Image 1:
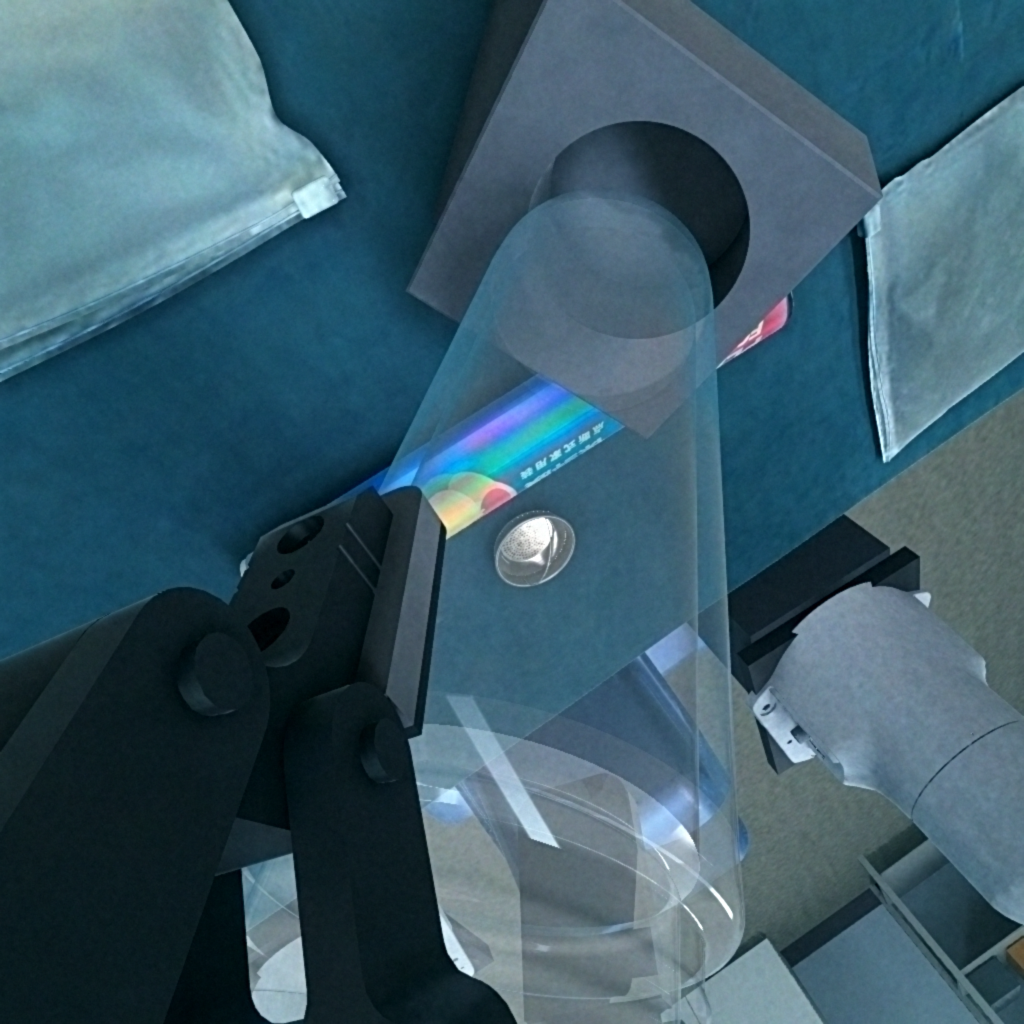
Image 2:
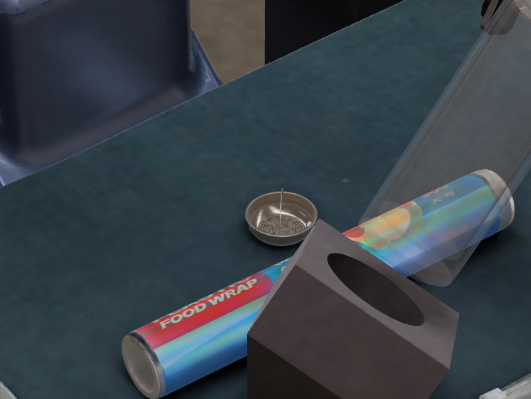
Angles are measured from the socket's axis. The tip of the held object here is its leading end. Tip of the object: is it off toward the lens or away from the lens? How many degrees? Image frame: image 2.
Away from the lens, 4°
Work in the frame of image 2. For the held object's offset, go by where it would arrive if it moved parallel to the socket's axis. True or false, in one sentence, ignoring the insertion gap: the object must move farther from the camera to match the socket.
False, it must not move farther from the camera.
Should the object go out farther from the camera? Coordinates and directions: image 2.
No
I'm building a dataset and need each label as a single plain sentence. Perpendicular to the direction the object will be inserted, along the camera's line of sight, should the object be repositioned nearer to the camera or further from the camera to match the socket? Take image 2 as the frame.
It should be repositioned nearer to the camera.
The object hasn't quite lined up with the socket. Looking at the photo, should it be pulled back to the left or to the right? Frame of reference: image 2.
It should be pulled back to the left.
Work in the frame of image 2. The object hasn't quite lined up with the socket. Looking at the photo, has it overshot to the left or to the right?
It has overshot to the right.
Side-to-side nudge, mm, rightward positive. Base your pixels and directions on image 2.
-1 mm
